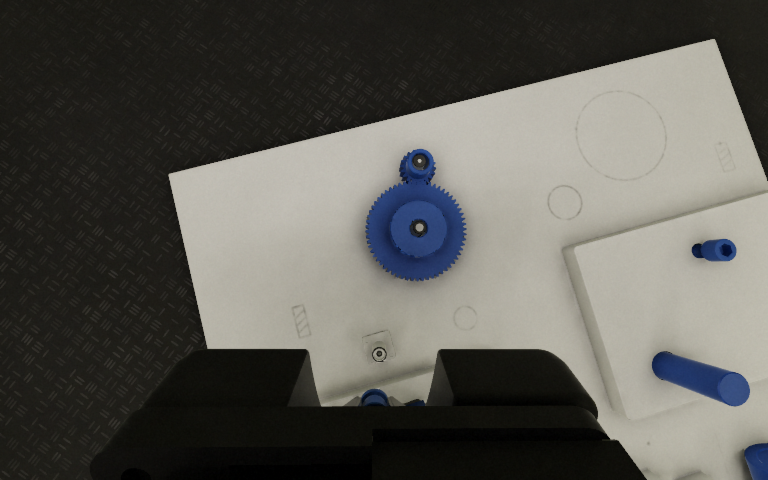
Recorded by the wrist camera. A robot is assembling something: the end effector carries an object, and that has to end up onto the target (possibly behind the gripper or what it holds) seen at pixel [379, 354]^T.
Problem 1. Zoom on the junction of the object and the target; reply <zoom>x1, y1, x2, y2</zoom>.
<zoom>300, 300, 440, 440</zoom>
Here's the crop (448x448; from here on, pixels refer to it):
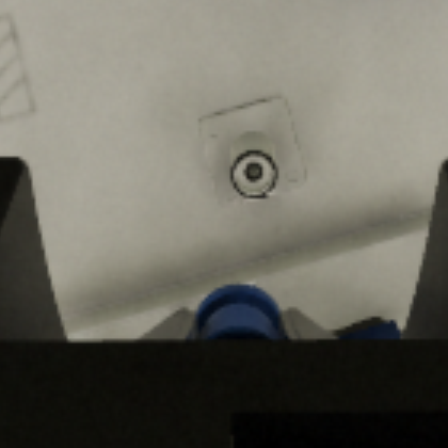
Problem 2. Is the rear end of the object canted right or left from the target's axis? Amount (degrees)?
Unclear from this view: probably between 21° left and 12° right. I'd look again from closer, or from another side.
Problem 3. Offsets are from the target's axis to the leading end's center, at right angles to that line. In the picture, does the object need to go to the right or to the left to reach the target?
It needs to go to the right.
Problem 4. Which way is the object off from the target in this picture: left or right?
left
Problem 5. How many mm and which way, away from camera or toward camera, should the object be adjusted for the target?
17.3 mm toward the camera.
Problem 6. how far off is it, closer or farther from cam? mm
farther, 17.3 mm
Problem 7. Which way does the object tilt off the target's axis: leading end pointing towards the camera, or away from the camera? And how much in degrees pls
Hard to tell from this view: probably between 14° towards and 18° away. I'd look again from closer, or from another side.
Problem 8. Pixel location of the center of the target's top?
[254, 175]
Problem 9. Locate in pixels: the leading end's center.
[238, 331]
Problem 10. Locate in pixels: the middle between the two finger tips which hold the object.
[234, 334]
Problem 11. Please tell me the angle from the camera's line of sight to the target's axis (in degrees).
15
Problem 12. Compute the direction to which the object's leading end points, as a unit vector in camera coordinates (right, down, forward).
[-0.03, 0.10, 0.99]
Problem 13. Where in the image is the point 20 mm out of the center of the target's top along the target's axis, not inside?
[256, 210]
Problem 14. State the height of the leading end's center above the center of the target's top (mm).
21.9
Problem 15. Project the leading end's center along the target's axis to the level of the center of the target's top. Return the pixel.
[237, 277]
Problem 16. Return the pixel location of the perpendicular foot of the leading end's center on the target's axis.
[256, 214]
